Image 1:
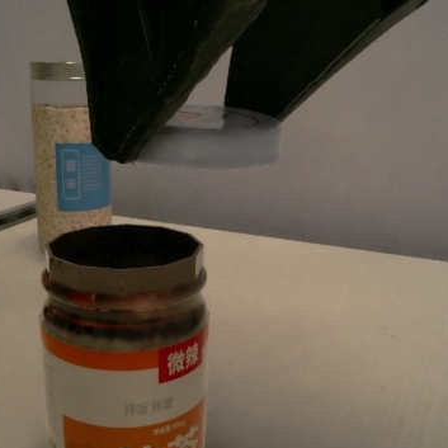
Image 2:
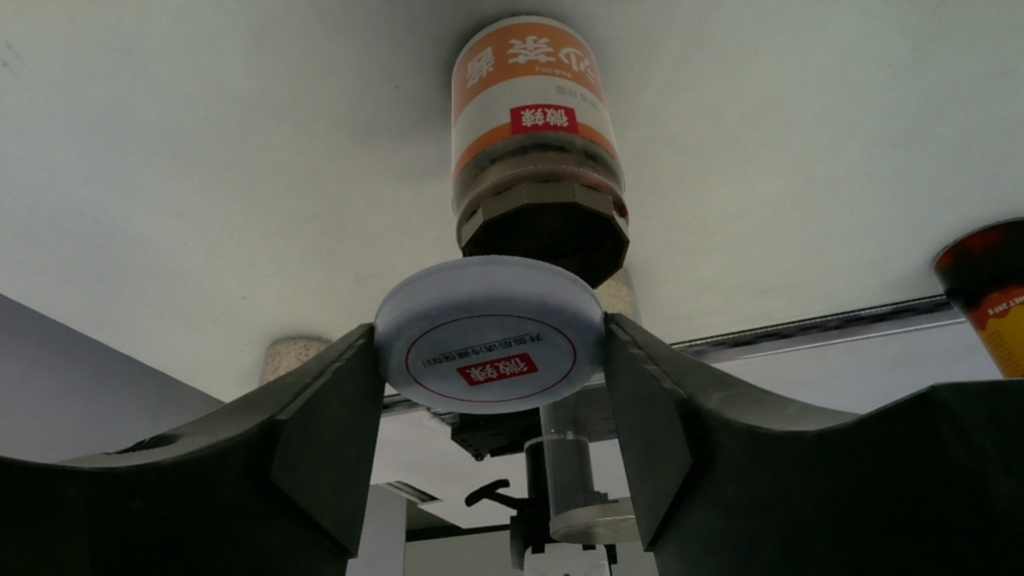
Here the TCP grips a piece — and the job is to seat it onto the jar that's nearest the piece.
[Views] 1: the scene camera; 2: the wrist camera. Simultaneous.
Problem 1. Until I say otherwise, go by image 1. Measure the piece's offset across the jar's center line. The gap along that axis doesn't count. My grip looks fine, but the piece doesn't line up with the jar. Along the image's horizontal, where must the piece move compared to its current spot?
To the left of it.
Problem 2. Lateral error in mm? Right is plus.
22.1 mm
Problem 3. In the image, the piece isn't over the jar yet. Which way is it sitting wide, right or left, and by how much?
Right, 22.1 mm
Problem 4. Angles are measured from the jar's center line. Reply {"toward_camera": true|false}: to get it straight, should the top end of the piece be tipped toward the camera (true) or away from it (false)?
{"toward_camera": false}
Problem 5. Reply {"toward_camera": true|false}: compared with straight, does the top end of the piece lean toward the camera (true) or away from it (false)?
{"toward_camera": true}
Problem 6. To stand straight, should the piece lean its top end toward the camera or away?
away
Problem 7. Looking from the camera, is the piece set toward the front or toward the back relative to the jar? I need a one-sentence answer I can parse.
It is set toward the back.
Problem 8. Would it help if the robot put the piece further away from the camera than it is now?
No
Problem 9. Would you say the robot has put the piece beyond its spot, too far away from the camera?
Yes
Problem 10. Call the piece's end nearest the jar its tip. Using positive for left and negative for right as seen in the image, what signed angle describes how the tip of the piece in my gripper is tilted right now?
3.1°
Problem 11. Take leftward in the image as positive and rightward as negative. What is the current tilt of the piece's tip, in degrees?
3.1°
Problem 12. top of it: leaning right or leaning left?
right
